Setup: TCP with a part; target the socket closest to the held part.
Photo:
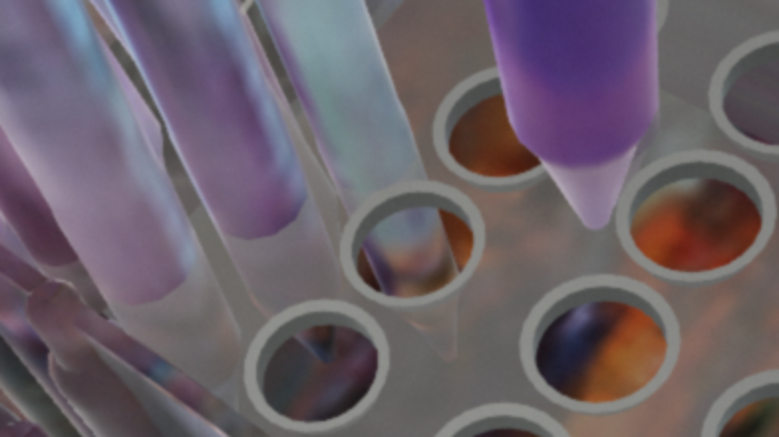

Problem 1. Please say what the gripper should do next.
It's lined up and straight, so push it straight in.

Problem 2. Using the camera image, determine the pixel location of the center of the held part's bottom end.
(596,225)

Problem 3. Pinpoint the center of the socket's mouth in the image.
(598,342)

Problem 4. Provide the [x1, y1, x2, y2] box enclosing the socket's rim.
[531, 285, 667, 401]

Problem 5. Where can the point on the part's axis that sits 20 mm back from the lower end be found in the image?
(578,66)

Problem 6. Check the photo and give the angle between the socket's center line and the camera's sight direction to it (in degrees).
28°

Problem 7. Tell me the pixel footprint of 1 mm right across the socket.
11.7
